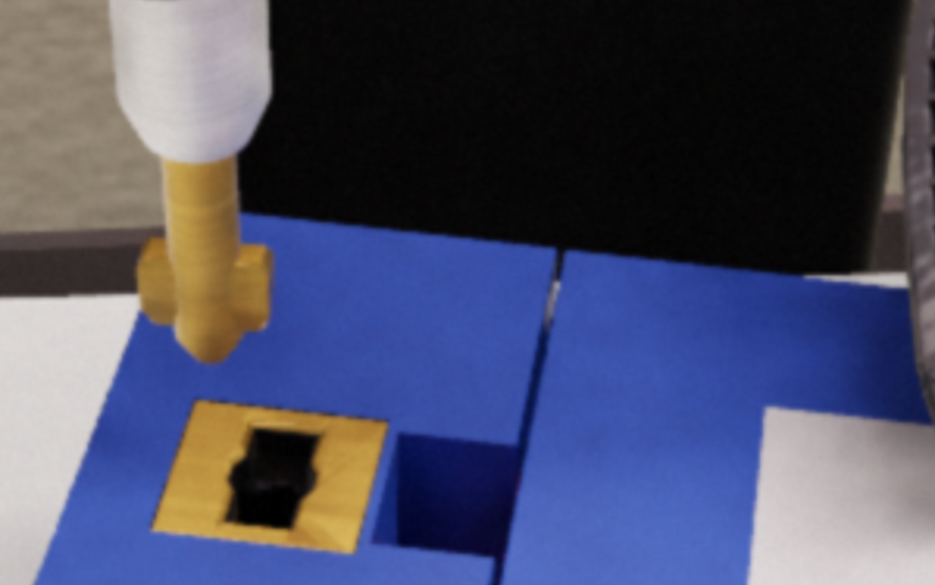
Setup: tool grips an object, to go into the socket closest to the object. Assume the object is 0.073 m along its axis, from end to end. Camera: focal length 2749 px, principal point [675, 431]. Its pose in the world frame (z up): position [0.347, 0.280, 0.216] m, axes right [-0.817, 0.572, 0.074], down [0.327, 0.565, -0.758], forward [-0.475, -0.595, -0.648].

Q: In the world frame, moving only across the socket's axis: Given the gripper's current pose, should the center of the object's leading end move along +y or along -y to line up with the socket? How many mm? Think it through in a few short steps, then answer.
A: Move right ≈ 4.9 mm, along [-0.89, 0.45, 0.00]
Move farther from the camera ≈ -3.1 mm, along [-0.45, -0.89, 0.00]
y: 4.9 × 0.45 + -3.1 × -0.89 = 5.0 mm
Answer: 5.0 mm +y
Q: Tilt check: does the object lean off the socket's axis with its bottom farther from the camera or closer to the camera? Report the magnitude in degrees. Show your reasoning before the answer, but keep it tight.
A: Bottom at [211, 354]
30 mm back along its center line: [193, 80]
If it were straight, that would be at [198, 61]
The difference has a component of 17.5 px closer to the camera
At about 6.99 px/mm, that's 17.5 / 6.99 = 2.5 mm
Its rear end leans asin(2.5 / 30) = 5° that way, so its bottom points farther from the camera
Answer: 5 degrees farther
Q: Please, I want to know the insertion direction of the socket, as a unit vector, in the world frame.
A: [0.00, 0.00, -1.00]
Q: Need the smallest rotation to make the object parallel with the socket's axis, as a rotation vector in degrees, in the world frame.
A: [4, -3, 0]
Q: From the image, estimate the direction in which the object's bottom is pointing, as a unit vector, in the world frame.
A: [-0.05, -0.07, -1.00]
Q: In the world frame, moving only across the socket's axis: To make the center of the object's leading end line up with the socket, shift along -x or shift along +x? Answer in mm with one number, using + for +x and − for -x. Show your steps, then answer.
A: Move right ≈ 4.9 mm, along [-0.89, 0.45, 0.00]
Move farther from the camera ≈ -3.1 mm, along [-0.45, -0.89, 0.00]
x: 4.9 × -0.89 + -3.1 × -0.45 = -3.0 mm
Answer: -3.0
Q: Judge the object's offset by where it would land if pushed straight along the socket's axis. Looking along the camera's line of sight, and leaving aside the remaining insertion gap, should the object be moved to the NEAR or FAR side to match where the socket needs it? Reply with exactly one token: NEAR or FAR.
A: NEAR
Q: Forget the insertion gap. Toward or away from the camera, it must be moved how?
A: Toward the camera
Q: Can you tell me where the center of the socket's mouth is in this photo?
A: [272, 473]
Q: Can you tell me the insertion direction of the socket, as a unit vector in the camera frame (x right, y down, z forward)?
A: [-0.07, 0.76, 0.65]
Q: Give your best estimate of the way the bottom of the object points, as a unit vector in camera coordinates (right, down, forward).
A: [-0.07, 0.70, 0.71]
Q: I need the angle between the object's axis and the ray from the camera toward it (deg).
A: 46
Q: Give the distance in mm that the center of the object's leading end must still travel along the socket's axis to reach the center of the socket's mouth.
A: 11.4 mm
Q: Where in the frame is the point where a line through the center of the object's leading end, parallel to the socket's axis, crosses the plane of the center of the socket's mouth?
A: [215, 453]
